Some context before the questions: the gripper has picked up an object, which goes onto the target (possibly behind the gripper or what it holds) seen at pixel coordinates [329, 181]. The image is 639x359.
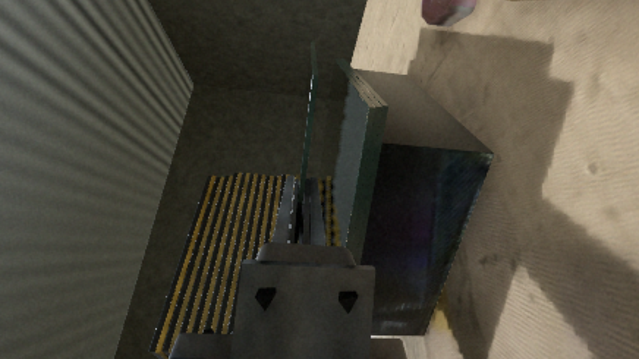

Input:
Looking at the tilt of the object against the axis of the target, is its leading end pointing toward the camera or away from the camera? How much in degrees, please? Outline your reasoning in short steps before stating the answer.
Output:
If it were straight, the object would be seen about 88° from end-on
It's seen about 88° from end-on
Its tail end leans 88 - 88 = 0°
=> 0 deg
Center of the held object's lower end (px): (303, 155)
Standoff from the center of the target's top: 20.5 mm
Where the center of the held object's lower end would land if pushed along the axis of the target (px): (329, 157)
